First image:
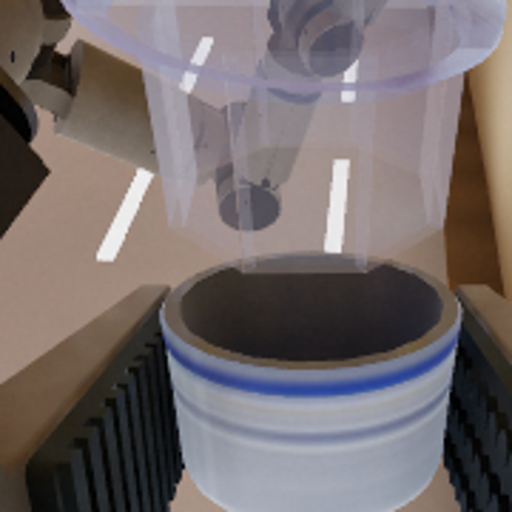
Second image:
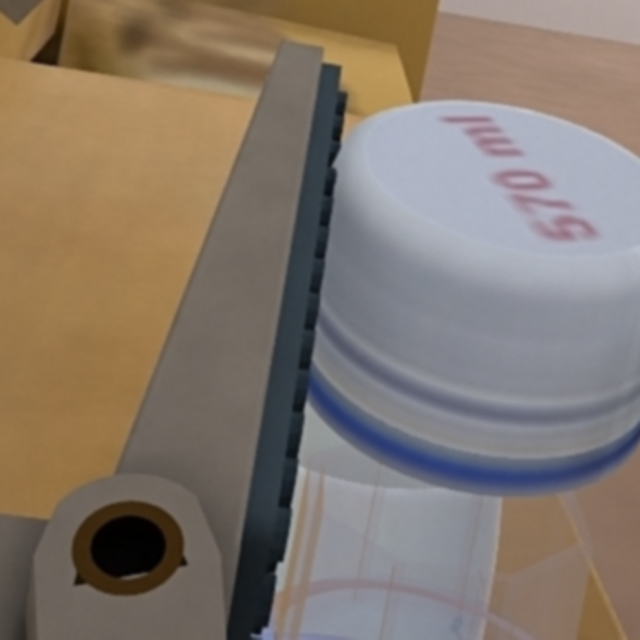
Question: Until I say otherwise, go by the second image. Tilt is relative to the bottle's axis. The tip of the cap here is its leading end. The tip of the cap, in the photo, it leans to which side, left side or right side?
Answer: left
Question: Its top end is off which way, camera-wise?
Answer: Toward the camera.
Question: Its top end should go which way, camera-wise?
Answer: Away from the camera.
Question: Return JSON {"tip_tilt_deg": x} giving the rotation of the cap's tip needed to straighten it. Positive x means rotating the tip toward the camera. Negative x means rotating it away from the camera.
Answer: {"tip_tilt_deg": 12}
